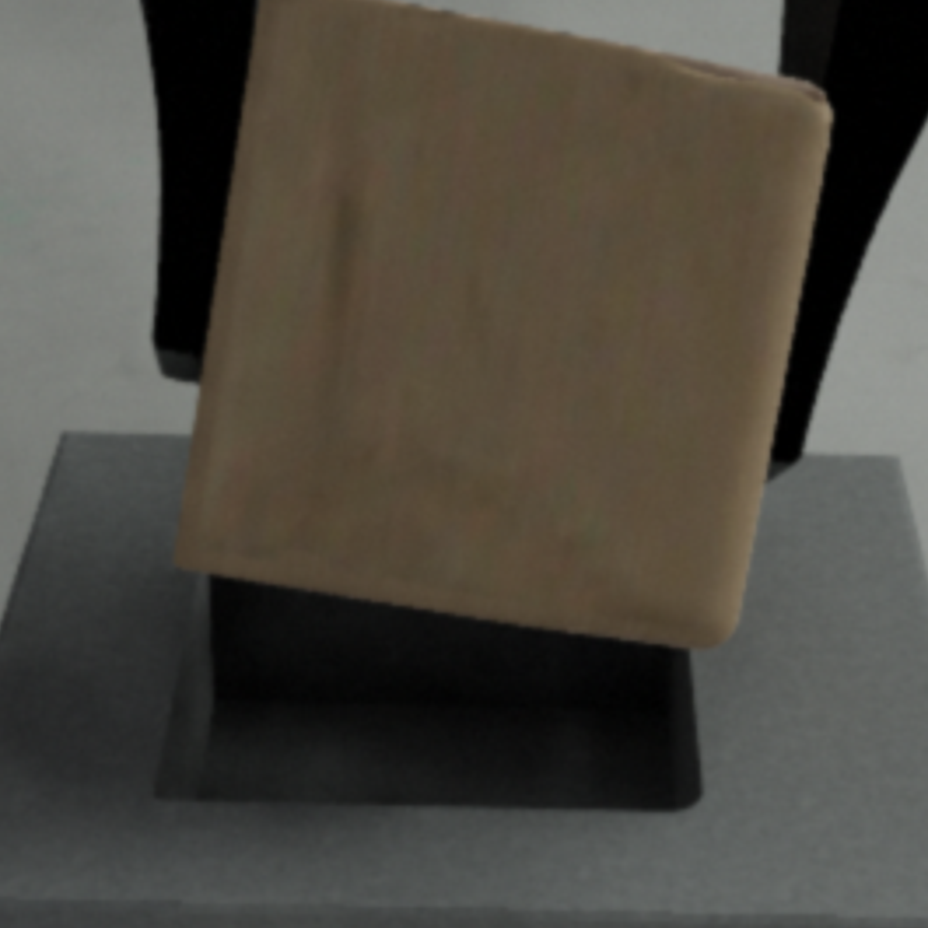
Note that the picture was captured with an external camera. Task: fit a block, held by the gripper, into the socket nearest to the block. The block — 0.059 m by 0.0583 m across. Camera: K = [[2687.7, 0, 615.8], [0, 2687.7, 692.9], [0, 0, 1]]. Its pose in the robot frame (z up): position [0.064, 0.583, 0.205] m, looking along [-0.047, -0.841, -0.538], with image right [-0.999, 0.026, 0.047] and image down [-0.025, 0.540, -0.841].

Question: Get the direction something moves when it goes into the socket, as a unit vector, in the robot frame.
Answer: [0.00, 0.00, -1.00]

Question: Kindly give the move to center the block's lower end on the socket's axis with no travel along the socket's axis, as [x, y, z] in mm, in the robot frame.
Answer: [1.2, -3.8, 0.0]

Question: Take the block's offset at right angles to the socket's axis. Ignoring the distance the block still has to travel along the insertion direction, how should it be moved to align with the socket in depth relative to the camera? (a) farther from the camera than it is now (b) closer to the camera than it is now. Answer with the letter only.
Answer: a

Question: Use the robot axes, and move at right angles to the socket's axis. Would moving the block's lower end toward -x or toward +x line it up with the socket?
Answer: +x

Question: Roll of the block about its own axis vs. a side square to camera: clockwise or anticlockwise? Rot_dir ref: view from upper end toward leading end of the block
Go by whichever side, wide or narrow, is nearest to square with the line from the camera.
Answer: anticlockwise

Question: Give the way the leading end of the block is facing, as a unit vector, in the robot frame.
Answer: [0.15, 0.38, -0.91]

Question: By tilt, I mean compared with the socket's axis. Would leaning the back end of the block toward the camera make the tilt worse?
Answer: No
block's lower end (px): (449, 576)
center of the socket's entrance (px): (437, 661)
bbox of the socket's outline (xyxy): [151, 531, 704, 812]
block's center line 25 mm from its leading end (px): (486, 358)
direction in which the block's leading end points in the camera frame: [-0.18, 0.97, 0.16]
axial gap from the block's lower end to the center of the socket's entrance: 13.8 mm
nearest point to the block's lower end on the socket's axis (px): (439, 559)
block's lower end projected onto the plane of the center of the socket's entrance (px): (447, 679)
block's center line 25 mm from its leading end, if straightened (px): (452, 377)
